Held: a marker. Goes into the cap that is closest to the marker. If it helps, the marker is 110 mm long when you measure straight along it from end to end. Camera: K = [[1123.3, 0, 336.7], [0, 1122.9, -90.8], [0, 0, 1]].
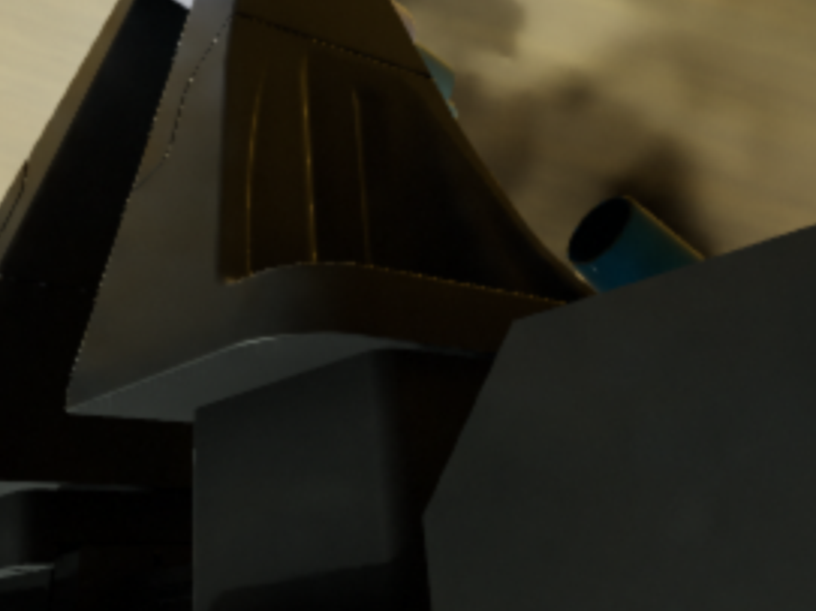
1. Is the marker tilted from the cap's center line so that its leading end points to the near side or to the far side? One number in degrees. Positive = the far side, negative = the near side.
14
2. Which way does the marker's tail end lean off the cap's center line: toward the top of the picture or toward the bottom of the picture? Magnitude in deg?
down, 6°
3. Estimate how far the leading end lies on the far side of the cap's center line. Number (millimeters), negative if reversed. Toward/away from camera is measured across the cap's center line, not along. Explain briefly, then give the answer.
Leading end at (453, 119), cap at (599, 229)
Gap along the axis ≈ 30.0 mm
Pushed straight in, it lands at (598, 257)
Its miss has a component of 18.3 px to the near side
Scale that way ≈ 3.18 px/mm
Offset = 18.3 / 3.18 = 5.8 mm
So: -5.8
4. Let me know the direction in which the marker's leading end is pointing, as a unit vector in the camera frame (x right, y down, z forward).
[0.74, 0.58, 0.34]
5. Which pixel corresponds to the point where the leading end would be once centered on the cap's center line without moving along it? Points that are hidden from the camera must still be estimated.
(459, 96)
